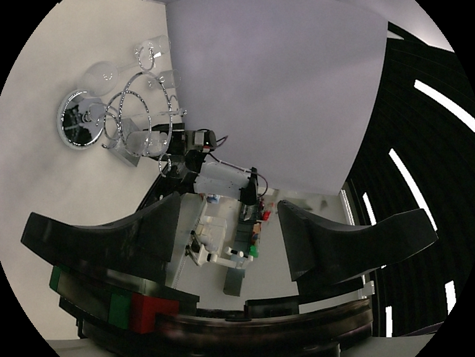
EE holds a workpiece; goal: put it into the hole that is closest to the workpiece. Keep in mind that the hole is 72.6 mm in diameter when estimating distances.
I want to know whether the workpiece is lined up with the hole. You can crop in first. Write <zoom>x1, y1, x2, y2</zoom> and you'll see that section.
<zoom>80, 90, 180, 190</zoom>
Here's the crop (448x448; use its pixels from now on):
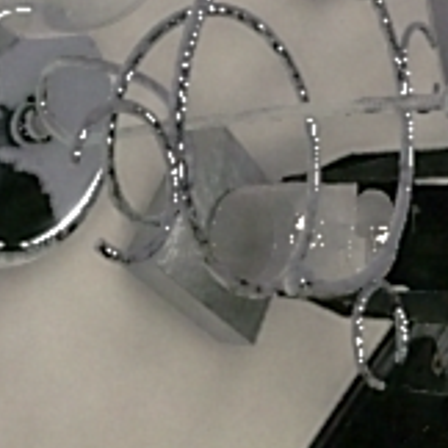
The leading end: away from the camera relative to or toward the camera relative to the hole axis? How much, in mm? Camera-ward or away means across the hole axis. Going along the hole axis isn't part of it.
Unclear from this view: somewhere between 7.0 mm toward and 5.0 mm away. A closer look or another angle would help.
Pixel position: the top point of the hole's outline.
(240, 187)
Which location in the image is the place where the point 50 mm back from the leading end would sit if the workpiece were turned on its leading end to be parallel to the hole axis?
(298, 236)
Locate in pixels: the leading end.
(245, 236)
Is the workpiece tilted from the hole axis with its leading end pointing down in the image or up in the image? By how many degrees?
0 deg
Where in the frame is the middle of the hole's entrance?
(238, 239)
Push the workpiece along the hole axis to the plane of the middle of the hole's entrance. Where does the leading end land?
(235, 236)
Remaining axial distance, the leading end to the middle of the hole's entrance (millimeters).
Hard to tell at this size: about 3 to 61 mm. A closer look would help.
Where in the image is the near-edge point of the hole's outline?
(202, 240)
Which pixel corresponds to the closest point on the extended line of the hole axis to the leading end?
(247, 239)
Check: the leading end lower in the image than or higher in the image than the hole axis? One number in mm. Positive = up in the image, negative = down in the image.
2.1
